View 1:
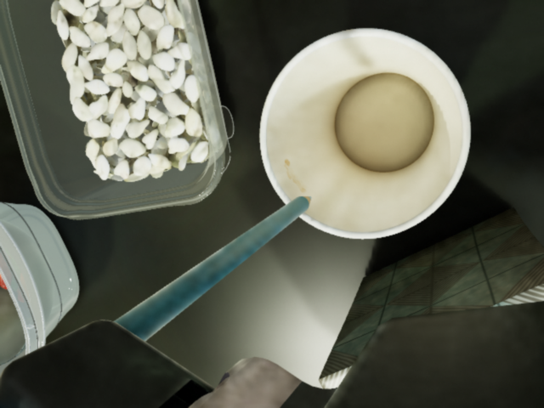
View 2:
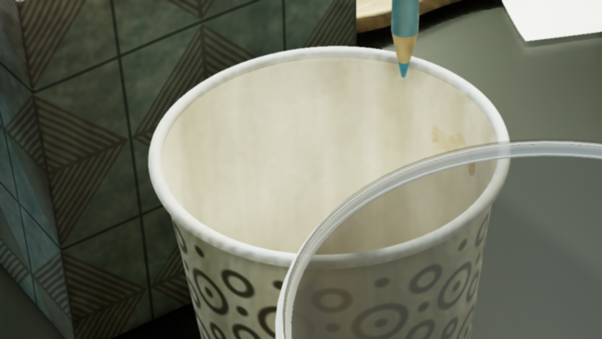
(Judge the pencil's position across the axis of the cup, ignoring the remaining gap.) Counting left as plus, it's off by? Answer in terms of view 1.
20.0 mm
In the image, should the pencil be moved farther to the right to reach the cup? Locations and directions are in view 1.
Yes
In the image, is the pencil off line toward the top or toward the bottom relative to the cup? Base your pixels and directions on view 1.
Toward the bottom
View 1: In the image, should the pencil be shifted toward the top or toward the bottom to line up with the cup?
Toward the top
